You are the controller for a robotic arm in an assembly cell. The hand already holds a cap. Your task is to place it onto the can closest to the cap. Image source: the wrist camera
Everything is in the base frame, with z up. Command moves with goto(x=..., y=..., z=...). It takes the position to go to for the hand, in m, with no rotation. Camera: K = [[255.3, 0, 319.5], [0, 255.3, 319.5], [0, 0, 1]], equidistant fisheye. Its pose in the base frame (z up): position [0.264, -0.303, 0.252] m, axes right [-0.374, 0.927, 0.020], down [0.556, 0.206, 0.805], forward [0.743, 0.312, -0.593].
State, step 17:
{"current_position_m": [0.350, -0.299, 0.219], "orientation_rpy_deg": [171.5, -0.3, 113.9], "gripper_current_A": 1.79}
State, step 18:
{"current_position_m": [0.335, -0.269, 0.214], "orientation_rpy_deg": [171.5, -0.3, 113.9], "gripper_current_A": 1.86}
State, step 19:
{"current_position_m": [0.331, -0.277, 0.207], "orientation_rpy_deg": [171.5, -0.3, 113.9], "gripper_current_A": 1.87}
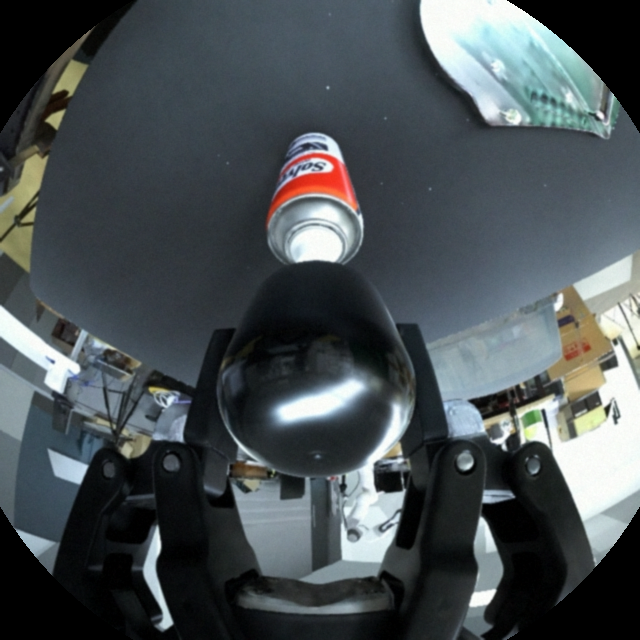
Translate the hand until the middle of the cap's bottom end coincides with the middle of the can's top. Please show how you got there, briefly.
Now at [0.331, -0.277, 0.207]
Move by [-0.001, -0.001, -0.034]
x: 0.331 - 0.001 = 0.330
y: -0.277 - 0.001 = -0.278
z: 0.207 - 0.034 = 0.173
=> goto(x=0.330, y=-0.278, z=0.173)

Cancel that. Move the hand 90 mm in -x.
goto(x=0.241, y=-0.277, z=0.207)
